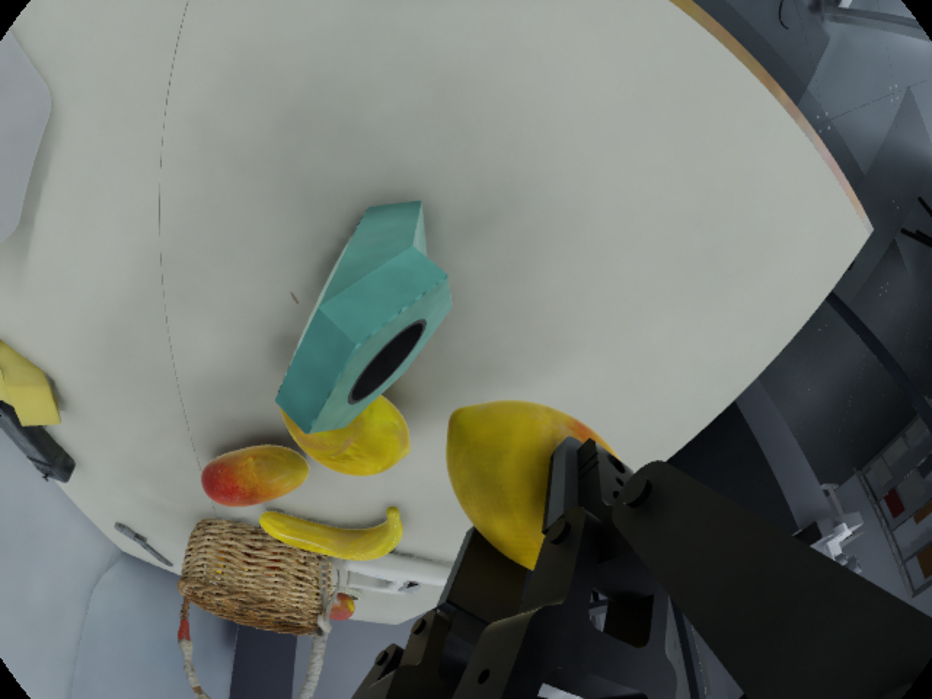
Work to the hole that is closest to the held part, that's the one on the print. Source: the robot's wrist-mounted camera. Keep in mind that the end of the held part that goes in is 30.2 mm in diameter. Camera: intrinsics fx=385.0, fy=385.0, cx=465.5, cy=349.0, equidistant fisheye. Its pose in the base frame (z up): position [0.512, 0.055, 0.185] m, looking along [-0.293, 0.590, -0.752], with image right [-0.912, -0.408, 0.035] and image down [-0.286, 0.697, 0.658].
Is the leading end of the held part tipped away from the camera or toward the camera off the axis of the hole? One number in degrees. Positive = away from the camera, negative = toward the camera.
9
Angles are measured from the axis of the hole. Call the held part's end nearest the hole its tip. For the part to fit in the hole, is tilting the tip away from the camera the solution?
No
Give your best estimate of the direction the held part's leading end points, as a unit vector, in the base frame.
[0.79, 0.02, -0.62]
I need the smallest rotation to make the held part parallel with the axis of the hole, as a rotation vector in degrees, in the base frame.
[-4, -6, -5]
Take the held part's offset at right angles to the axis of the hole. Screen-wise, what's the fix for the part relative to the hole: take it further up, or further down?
Take it further down on the screen.
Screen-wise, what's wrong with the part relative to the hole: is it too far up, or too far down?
It's too far up on the screen.
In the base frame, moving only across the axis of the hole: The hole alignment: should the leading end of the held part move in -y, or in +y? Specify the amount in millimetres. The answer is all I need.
+y, 1.9 mm
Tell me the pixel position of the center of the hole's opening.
(388,362)
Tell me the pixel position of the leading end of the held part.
(452,412)
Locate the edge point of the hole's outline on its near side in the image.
(378,354)
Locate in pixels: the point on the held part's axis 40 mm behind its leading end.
(542,489)
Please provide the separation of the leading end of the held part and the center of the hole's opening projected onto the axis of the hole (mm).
28.3 mm
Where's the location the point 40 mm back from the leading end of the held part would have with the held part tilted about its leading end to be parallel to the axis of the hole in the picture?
(539,487)
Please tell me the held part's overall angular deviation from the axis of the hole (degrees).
9°
